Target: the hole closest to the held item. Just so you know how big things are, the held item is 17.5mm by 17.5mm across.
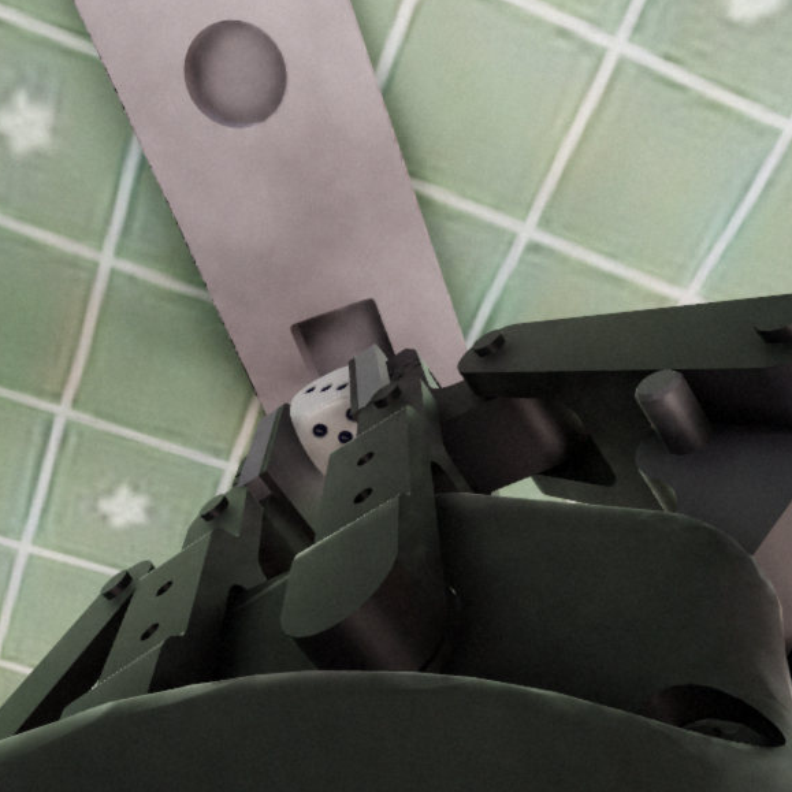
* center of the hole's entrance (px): (346, 350)
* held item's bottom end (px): (343, 405)
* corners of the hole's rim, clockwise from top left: (288, 325), (373, 296), (402, 374), (320, 401)
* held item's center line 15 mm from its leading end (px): (344, 433)
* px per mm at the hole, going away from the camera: 3.7
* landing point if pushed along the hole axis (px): (345, 366)
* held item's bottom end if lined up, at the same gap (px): (344, 388)
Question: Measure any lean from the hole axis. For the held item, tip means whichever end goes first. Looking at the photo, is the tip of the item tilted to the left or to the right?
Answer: To the left.
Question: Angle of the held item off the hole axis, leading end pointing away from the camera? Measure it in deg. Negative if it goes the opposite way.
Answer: 5
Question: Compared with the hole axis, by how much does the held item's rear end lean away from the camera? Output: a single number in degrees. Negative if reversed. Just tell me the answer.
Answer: -5
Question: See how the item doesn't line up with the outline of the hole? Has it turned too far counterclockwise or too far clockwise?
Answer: counterclockwise
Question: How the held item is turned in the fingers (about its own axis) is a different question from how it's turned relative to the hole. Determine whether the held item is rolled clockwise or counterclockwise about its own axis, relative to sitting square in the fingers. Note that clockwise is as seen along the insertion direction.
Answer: clockwise
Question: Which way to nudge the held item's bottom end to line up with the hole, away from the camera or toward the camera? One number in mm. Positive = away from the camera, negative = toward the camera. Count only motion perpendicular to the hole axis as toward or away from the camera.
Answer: -4.3
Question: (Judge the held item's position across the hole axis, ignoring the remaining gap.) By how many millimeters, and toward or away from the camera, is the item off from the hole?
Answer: 4.3 mm away from the camera.
